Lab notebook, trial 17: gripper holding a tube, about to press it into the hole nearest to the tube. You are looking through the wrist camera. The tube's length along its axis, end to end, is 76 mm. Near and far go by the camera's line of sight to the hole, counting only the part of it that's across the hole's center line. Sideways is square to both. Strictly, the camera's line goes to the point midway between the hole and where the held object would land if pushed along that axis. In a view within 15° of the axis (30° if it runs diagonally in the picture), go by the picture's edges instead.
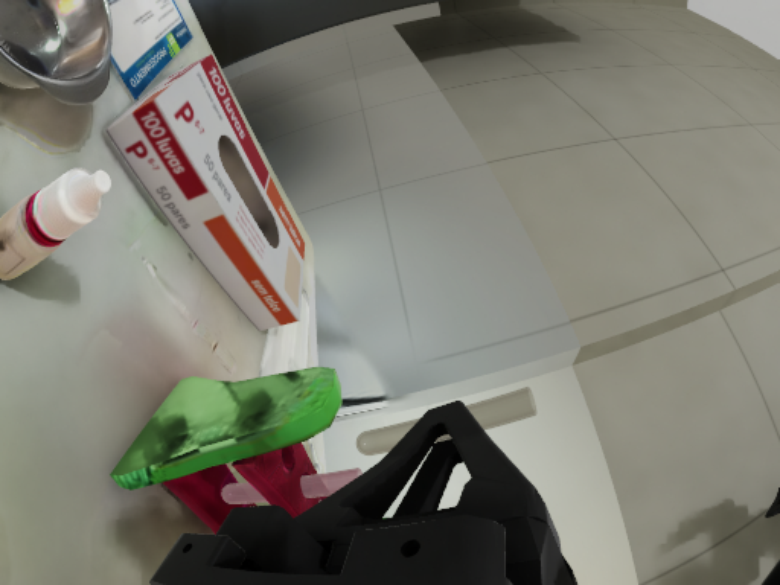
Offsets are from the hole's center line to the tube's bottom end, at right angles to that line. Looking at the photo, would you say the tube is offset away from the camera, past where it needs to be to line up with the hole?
Yes
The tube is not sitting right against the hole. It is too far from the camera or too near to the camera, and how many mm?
Too far from the camera, by 5 mm.
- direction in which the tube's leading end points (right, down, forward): [-0.85, 0.36, 0.39]
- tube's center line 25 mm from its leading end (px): [408, 434]
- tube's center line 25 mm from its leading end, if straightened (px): [414, 434]
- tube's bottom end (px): [358, 445]
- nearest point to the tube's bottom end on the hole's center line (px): [355, 445]
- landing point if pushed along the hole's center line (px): [293, 455]
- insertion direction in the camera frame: [-0.96, 0.25, 0.09]
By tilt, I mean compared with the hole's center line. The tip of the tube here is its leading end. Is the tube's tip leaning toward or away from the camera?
It's leaning away from the camera.
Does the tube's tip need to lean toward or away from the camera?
It needs to lean toward the camera.
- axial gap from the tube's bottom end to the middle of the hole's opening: 31 mm
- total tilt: 19°
